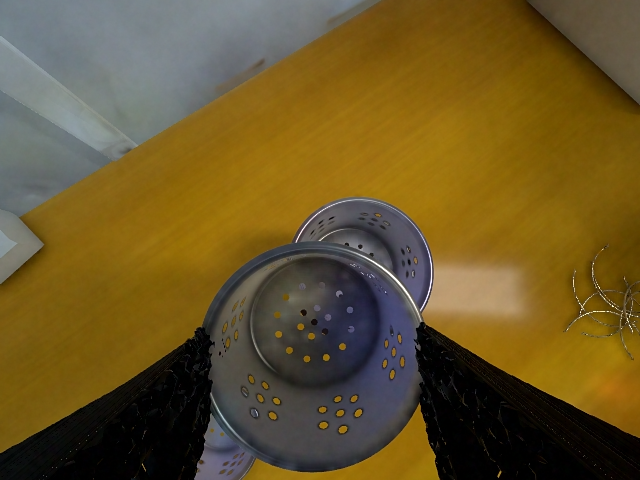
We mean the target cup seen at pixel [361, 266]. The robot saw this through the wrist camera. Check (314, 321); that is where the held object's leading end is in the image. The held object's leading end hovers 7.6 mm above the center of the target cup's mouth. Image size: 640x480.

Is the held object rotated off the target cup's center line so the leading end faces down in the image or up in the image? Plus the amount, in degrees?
up, 10°

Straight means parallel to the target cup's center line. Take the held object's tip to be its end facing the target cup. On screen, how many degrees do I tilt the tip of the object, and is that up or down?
10°, down

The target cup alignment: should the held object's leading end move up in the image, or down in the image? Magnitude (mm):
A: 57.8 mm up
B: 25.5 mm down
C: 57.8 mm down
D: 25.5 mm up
D

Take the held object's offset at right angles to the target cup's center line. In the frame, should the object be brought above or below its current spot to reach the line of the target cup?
Above

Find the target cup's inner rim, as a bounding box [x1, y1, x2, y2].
[294, 202, 427, 337]

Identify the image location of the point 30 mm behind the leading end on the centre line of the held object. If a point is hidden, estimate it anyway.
(314, 349)

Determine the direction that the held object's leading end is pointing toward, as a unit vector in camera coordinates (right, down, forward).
[-0.02, -0.01, 1.00]

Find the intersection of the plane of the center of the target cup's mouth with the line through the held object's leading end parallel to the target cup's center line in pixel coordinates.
(314, 319)

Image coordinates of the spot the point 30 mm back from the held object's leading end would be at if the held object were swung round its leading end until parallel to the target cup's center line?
(314, 333)

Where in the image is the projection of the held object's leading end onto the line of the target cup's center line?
(363, 265)
